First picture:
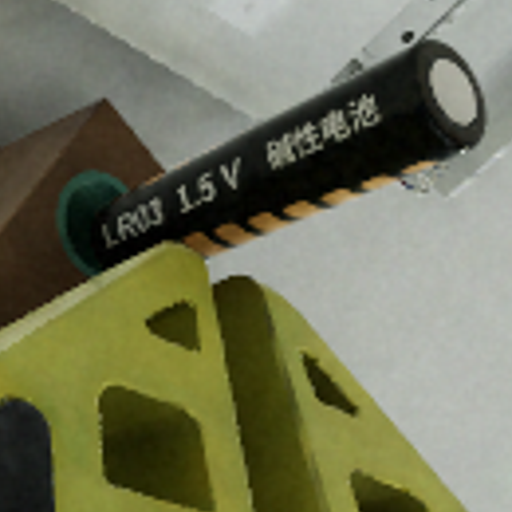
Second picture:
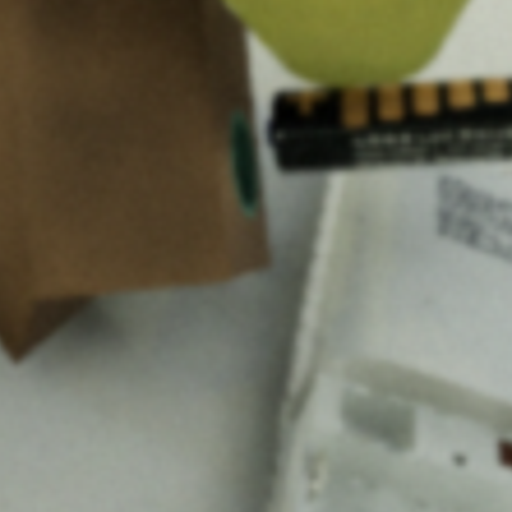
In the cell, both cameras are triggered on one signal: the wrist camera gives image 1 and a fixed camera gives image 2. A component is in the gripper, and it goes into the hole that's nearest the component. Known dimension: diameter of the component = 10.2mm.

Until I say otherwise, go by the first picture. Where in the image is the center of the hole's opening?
(102, 226)
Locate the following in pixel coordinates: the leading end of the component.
(117, 247)
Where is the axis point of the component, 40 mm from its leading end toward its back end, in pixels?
(408, 112)
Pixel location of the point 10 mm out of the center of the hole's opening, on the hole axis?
(161, 206)
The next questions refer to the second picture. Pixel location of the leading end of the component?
(267, 133)
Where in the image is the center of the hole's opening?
(244, 163)
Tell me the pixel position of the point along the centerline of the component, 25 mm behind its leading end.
(474, 120)
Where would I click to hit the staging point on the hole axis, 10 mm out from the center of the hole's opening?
(324, 154)
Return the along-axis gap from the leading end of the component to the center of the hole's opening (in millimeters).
3.6 mm
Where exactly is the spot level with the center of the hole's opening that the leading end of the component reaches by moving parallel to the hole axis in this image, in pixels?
(238, 136)
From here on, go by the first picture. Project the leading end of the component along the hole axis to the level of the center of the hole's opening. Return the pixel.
(97, 254)
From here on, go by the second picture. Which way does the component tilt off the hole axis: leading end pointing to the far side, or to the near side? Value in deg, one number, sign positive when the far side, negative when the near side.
-4
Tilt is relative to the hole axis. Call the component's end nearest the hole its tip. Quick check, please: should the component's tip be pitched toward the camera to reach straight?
No
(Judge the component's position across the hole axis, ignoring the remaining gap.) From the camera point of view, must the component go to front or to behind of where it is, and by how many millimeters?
To behind, 1.2 mm
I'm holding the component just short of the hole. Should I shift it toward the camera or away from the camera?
I should shift it away from the camera.
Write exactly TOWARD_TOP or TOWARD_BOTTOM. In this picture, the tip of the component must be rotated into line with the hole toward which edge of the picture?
TOWARD_BOTTOM
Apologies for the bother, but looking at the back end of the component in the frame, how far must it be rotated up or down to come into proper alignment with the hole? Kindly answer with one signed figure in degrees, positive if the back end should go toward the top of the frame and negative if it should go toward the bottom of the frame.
+3°
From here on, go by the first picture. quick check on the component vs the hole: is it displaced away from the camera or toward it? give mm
toward the camera, 2.2 mm
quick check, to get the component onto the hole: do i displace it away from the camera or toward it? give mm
away from the camera, 2.2 mm
